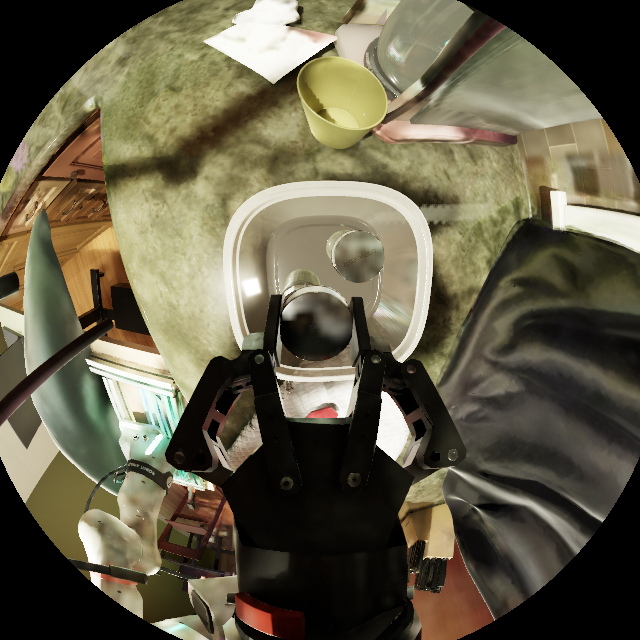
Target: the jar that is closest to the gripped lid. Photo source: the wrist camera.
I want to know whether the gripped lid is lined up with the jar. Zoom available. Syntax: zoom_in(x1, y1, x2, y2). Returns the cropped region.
zoom_in(260, 230, 400, 370)
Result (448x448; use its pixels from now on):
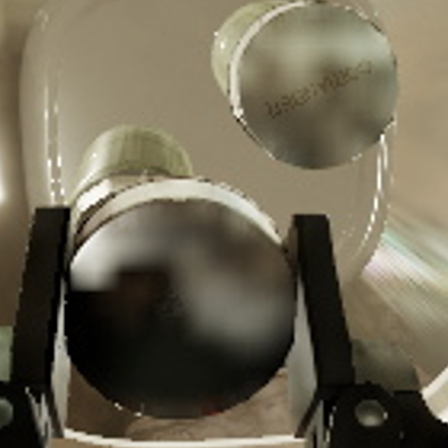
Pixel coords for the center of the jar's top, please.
[131, 252]
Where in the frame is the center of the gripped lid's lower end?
[177, 287]
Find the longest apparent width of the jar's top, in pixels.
139 px
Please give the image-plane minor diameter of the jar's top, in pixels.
129 px
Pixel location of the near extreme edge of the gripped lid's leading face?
[178, 174]
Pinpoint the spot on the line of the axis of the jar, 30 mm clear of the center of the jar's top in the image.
[128, 295]
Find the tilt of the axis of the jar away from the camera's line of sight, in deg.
19.6°
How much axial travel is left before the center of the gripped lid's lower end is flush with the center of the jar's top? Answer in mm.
Can't tell exactly from this far: roughly 46 to 68 mm. A closer look would help.
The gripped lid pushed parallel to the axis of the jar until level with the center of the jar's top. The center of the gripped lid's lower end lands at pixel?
[169, 205]
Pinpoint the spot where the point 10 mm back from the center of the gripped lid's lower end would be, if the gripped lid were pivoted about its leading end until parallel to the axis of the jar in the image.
[179, 308]
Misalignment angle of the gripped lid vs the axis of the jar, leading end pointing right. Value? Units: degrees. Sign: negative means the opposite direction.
1.0
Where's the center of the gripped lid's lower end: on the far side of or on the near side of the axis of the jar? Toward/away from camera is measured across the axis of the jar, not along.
Near side
